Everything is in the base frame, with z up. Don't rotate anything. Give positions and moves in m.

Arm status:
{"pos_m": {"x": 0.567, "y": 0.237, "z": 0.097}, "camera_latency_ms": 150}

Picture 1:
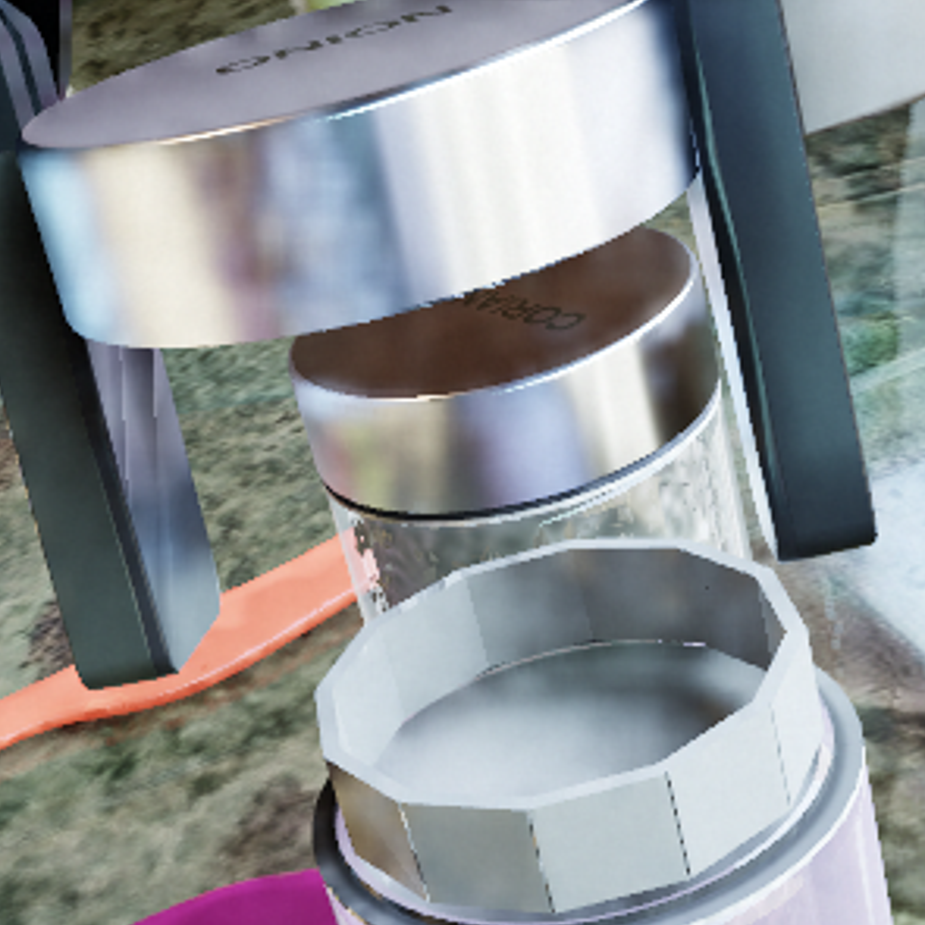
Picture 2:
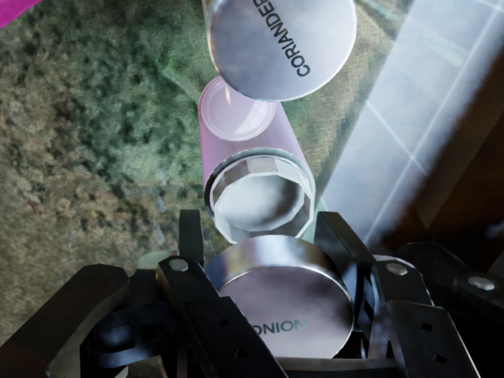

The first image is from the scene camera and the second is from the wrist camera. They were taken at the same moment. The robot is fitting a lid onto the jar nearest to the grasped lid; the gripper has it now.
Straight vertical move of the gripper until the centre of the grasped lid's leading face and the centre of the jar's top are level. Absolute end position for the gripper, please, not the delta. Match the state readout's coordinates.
{"x": 0.567, "y": 0.237, "z": 0.061}

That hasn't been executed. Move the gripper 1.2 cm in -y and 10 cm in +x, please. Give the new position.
{"x": 0.667, "y": 0.225, "z": 0.097}
